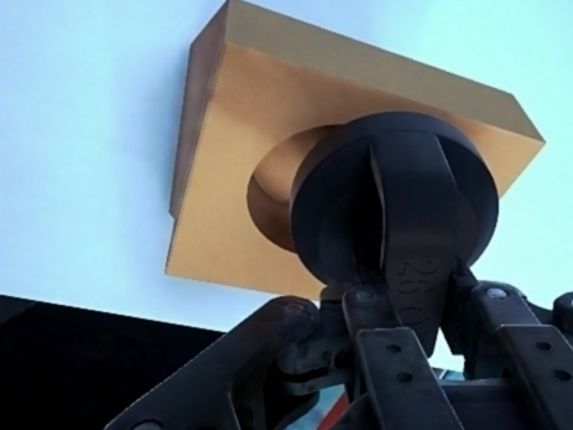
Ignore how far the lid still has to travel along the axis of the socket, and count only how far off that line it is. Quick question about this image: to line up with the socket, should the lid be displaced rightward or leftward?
It should be displaced leftward.
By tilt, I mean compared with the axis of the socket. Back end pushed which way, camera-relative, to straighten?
Away from the camera.
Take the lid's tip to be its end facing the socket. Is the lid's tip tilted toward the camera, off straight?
No.
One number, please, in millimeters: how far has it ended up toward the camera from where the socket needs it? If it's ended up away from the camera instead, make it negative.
+11.2 mm
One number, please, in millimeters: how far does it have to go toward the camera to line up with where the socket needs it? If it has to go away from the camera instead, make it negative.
-11.2 mm
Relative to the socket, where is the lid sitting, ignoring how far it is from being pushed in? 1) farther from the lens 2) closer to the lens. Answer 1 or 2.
2
